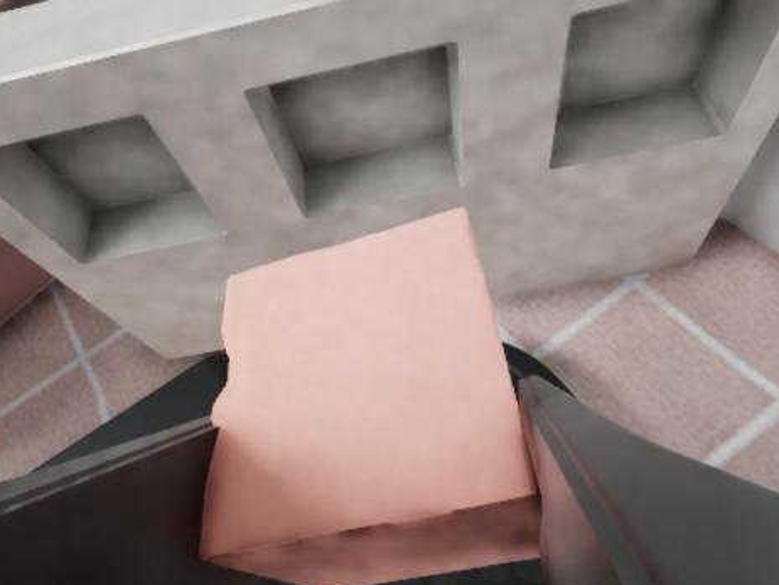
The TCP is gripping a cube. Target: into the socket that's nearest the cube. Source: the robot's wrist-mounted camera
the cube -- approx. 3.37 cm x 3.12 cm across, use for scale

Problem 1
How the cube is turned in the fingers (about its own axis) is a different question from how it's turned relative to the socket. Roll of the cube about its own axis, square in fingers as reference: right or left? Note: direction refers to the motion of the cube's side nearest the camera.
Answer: Left
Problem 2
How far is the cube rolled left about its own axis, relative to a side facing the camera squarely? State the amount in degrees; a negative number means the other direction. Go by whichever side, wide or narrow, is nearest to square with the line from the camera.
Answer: 14
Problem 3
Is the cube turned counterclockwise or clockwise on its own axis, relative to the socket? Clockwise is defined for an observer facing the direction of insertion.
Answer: Counterclockwise
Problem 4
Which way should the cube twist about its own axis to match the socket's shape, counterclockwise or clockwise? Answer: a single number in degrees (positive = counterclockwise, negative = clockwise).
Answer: -7
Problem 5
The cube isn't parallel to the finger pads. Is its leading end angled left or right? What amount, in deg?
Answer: Left, 8°
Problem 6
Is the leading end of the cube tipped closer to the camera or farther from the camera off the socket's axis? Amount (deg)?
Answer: Farther, 6°
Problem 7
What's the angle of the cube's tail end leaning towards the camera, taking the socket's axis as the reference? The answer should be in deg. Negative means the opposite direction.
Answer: 6
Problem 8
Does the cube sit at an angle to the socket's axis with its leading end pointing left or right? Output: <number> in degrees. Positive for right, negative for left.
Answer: 0
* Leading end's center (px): (376, 305)
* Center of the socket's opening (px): (368, 144)
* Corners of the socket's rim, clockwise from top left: (241, 90), (457, 40), (465, 186), (304, 219)
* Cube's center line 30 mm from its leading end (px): (397, 500)
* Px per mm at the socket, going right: 5.3
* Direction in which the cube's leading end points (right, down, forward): [-0.10, -0.81, 0.57]
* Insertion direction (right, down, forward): [-0.11, -0.87, 0.49]
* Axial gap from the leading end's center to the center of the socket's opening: 35.6 mm
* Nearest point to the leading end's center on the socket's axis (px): (388, 304)
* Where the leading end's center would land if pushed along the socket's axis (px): (358, 145)
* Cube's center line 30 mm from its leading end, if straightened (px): (398, 505)
